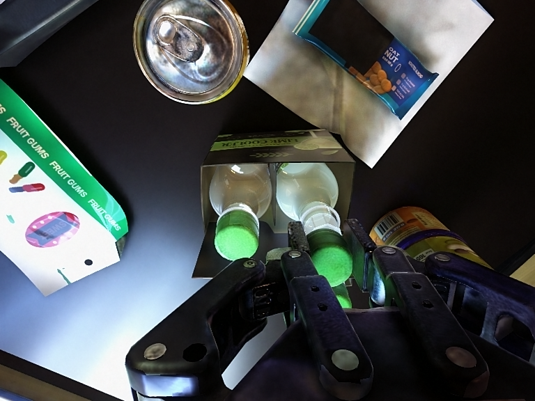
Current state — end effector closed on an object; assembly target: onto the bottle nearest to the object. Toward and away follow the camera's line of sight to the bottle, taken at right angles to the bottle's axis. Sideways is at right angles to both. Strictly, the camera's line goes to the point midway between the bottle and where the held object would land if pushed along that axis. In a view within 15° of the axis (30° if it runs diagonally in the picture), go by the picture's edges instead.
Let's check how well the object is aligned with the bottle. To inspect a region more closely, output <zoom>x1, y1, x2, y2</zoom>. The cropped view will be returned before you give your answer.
<zoom>270, 200, 370, 300</zoom>
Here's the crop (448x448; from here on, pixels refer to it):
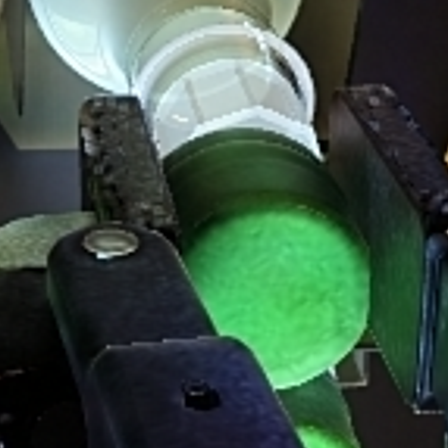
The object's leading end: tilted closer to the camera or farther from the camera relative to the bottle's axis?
Farther
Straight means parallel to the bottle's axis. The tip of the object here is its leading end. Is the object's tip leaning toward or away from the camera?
It's leaning away from the camera.
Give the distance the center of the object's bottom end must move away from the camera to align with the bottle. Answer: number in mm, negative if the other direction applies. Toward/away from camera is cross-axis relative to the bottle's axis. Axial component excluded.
3
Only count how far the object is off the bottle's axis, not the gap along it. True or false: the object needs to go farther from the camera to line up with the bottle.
True
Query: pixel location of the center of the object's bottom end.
[236, 224]
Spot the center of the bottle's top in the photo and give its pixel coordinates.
[247, 175]
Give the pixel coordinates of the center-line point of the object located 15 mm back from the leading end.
[260, 286]
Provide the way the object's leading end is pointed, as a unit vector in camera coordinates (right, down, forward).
[-0.01, -0.31, 0.95]
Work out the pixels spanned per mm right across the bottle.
7.8
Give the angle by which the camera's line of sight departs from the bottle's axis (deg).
34°
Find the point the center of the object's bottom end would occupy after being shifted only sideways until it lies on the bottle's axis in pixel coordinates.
[269, 232]
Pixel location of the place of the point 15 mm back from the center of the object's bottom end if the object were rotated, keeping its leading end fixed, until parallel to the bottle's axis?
[263, 299]
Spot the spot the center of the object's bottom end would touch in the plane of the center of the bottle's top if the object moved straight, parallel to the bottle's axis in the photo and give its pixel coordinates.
[216, 168]
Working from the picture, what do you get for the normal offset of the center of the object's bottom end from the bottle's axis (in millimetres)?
4 mm
